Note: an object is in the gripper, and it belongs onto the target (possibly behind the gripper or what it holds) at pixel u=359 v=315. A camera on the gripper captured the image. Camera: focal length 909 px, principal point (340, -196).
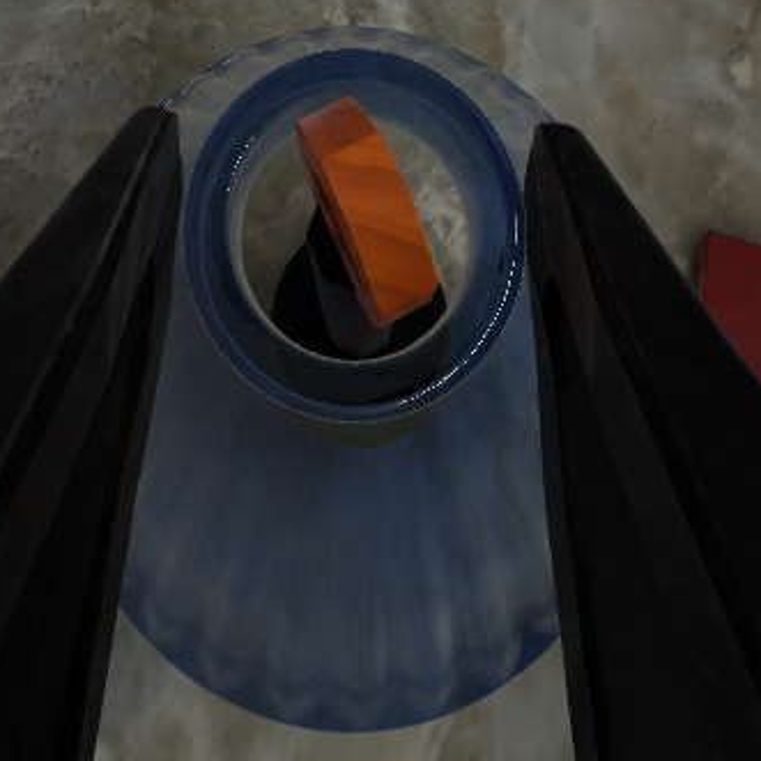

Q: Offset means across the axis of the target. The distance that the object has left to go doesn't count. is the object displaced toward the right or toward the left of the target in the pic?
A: toward the left
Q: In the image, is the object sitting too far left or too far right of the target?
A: Left
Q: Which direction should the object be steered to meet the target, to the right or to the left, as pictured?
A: It should be steered to the right.
